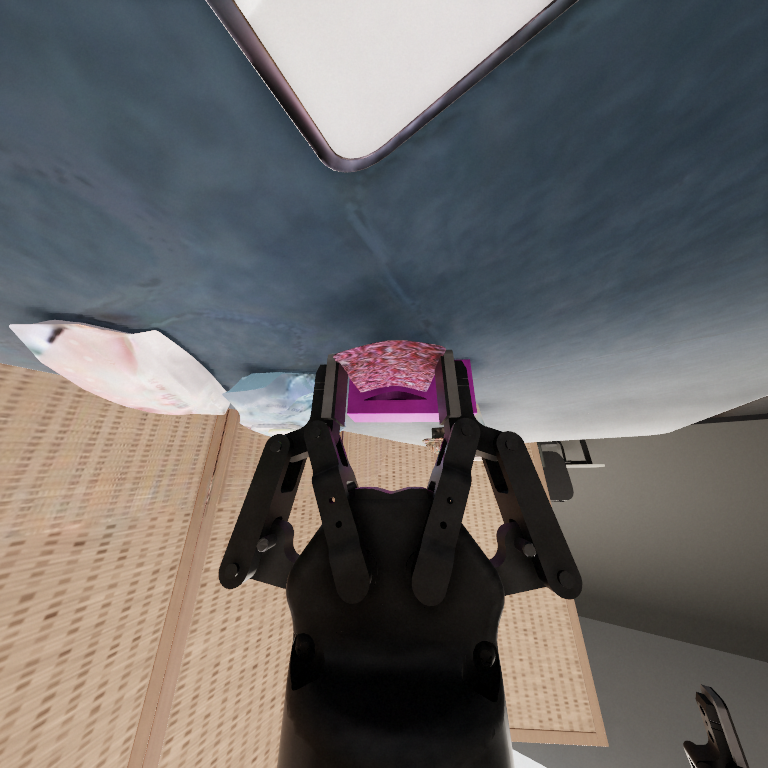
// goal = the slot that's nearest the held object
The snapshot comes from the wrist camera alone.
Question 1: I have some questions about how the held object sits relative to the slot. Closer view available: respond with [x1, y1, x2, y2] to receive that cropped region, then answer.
[330, 270, 470, 410]
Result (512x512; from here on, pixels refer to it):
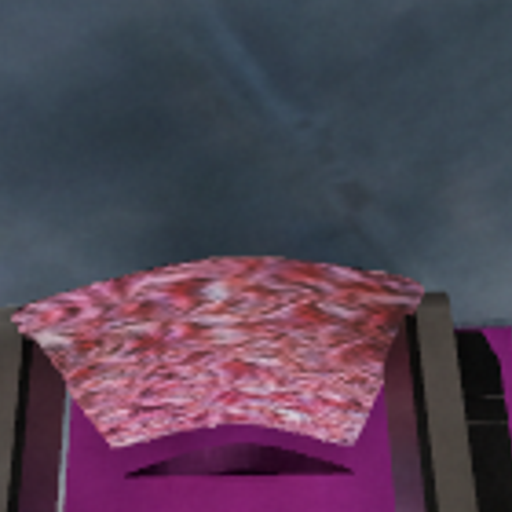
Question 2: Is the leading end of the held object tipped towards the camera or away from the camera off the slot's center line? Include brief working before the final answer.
Leading end at (232, 435)
50 mm back along its center line: (224, 367)
If it were straight, that would be at (219, 339)
The difference has a component of 27.9 px towards the camera
At about 5.09 px/mm, that's 27.9 / 5.09 = 5.5 mm
Its tail end leans asin(5.5 / 50) = 6° that way, so its leading end points away from the camera
Answer: away
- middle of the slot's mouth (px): (237, 459)
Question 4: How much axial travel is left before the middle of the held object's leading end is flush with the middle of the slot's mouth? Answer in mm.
Unclear from this far: about 0 to 22 mm. A closer look would help.
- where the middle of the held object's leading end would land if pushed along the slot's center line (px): (235, 460)
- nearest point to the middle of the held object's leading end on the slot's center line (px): (233, 434)
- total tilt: 6°
